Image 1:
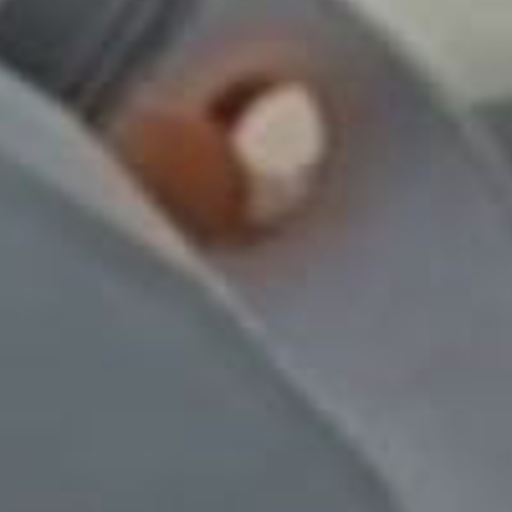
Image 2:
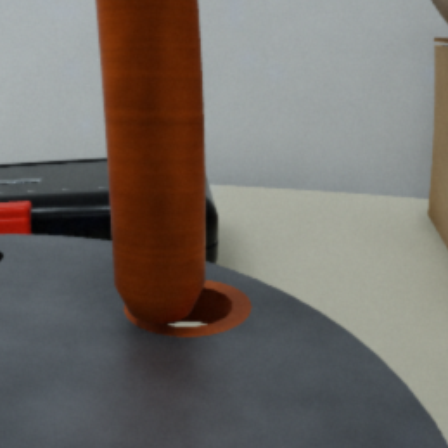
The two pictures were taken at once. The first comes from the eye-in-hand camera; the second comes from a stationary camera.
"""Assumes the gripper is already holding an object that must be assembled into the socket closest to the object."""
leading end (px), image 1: [209, 196]
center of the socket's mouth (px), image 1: [253, 148]
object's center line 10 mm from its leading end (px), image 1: [140, 175]
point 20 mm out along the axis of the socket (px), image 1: [110, 102]
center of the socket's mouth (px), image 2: [187, 305]
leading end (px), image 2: [160, 308]
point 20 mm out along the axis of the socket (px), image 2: [184, 164]
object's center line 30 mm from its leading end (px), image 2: [152, 78]
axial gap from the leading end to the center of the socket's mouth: 1 mm
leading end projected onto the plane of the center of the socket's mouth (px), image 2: [160, 317]
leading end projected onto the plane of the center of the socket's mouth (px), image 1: [219, 199]

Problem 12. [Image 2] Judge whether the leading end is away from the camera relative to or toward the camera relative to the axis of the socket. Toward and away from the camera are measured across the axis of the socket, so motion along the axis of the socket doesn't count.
toward

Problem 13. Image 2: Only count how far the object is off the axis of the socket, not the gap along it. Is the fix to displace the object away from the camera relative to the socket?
Yes

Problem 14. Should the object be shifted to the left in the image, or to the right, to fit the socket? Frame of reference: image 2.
It should be shifted to the right.

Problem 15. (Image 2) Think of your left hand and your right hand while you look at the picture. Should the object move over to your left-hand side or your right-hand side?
It should move over to the right-hand side.

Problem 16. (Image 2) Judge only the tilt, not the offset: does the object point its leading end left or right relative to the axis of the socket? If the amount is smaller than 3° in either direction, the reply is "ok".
ok

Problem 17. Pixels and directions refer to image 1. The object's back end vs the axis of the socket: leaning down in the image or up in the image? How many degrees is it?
0°
